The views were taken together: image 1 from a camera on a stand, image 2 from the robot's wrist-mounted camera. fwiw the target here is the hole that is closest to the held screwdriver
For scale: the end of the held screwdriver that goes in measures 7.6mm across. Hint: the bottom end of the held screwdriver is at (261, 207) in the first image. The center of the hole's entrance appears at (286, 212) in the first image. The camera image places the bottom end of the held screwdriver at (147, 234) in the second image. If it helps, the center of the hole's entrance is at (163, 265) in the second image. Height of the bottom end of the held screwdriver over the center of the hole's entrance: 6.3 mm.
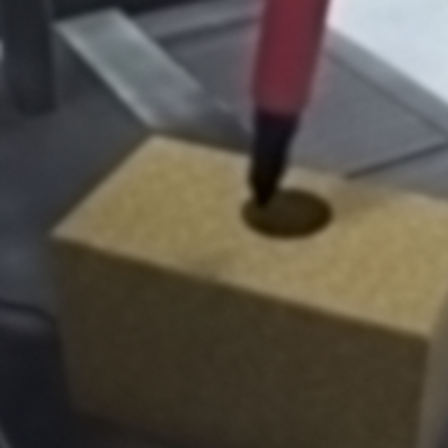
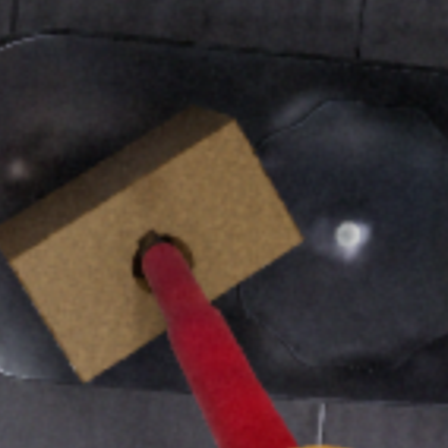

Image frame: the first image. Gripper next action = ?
Swing the held screwdriver's back end 9 degrees to the left, pivoting on its leading end. Move the held screwdriver 0.0033 m to the right and 0.0082 m away from the viewer. Then push it straight in.
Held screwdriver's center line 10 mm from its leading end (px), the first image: (274, 138)
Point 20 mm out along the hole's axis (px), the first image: (287, 80)
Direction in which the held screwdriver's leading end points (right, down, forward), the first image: [-0.16, 0.85, 0.51]
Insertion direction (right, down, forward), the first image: [-0.01, 0.84, 0.54]
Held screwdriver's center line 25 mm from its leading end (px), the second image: (170, 281)
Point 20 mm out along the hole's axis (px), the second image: (189, 288)
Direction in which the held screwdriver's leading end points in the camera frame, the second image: [-0.12, -0.19, 0.97]
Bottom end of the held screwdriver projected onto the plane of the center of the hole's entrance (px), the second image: (140, 229)
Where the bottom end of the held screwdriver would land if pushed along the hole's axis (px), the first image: (261, 247)

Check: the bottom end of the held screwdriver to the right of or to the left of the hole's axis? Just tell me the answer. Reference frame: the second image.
Left
